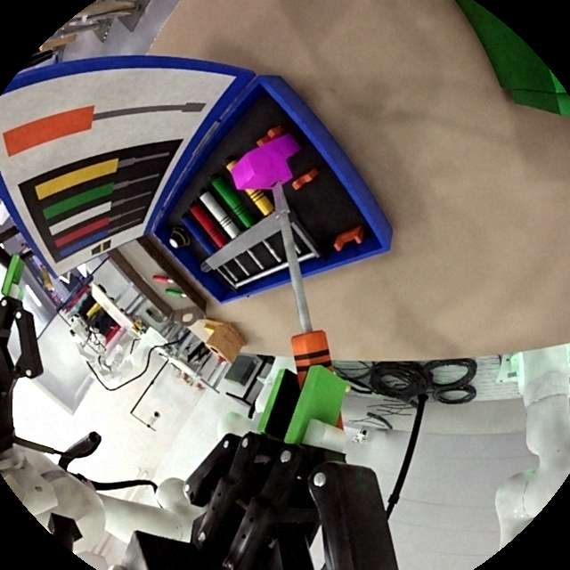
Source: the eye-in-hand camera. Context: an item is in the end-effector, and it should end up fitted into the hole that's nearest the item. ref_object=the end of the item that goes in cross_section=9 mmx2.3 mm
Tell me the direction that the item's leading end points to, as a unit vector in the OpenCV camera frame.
[-0.18, -0.94, 0.28]
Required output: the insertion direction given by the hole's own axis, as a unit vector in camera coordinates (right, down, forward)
[-0.35, -0.94, -0.05]
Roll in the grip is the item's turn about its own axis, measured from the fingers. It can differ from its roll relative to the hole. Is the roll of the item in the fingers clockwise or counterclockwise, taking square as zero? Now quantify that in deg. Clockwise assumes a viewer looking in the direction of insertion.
Unclear from this view: somewhere between 3° clockwise and 33° counterclockwise. A closer look or another angle would help.
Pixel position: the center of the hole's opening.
(276, 183)
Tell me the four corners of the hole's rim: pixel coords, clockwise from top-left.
(269, 187), (279, 179), (283, 180), (273, 187)
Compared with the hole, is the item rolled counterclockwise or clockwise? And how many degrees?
Can't tell exactly from this view: probably between 24° clockwise and 12° counterclockwise. I'd look again from closer, or from another side.
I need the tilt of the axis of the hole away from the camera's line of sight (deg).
69°
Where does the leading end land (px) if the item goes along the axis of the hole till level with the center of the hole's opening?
(272, 175)
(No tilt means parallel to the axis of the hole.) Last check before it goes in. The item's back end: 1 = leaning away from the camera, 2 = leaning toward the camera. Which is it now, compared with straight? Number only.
2
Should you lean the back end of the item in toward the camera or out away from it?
away
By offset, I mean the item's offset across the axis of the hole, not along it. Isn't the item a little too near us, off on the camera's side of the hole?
Yes
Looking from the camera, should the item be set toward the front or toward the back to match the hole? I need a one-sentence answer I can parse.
It should be set toward the back.
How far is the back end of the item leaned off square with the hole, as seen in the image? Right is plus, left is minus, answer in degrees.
-7°
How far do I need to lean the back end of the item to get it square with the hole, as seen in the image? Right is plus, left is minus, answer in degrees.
7°
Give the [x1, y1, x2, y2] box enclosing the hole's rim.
[269, 179, 283, 187]
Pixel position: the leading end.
(276, 184)
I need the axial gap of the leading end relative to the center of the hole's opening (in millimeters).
7.7 mm
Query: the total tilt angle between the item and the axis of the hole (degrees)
21°
